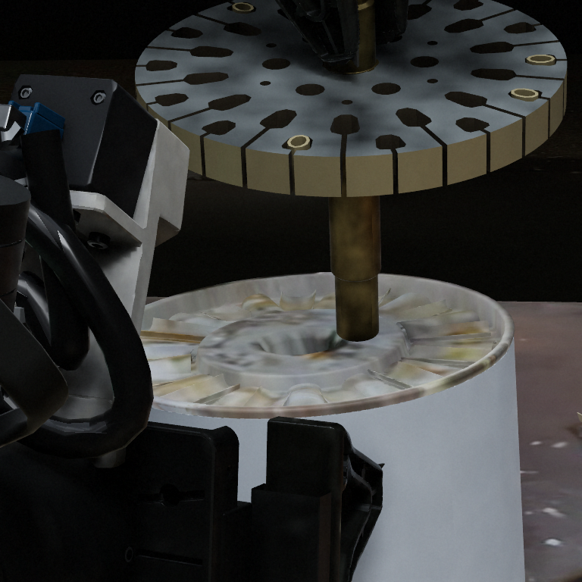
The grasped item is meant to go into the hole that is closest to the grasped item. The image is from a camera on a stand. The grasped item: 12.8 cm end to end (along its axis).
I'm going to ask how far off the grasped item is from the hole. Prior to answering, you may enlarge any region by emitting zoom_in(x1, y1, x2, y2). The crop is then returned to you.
zoom_in(160, 70, 520, 430)
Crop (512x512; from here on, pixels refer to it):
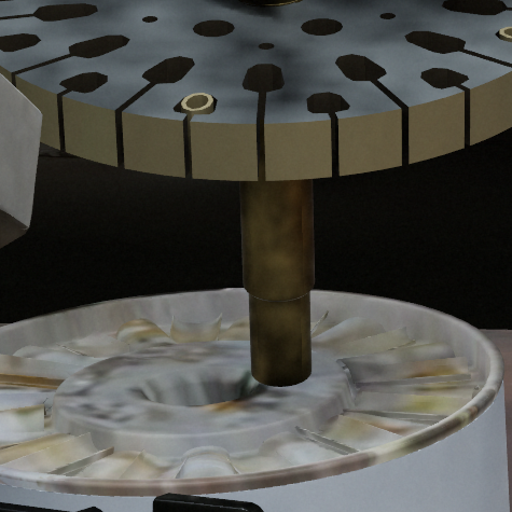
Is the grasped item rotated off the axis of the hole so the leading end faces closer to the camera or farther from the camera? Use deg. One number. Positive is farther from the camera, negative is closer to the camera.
12
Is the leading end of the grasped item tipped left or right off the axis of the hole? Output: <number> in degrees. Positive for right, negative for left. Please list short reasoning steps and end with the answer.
Leading end at (281, 372)
50 mm back along its center line: (275, 166)
If it were straight, that would be at (266, 149)
The difference has a component of 7.3 px right
At about 4.74 px/mm, that's 7.3 / 4.74 = 1.5 mm
Its top leans asin(1.5 / 50) = 2° that way, so its leading end points left
So: -2
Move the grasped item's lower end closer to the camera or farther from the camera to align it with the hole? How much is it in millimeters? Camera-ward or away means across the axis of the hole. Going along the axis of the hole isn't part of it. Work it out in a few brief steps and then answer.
Leading end at (281, 372), hole at (200, 385)
Gap along the axis ≈ 2.2 mm
Pushed straight in, it lands at (282, 381)
Its miss has a component of 2.2 px closer to the camera
Scale that way ≈ 1.46 px/mm
Offset = 2.2 / 1.46 = 1.5 mm
So: 1.5 mm farther
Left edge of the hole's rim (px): (142, 389)
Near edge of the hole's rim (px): (200, 404)
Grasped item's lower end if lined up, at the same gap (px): (199, 375)
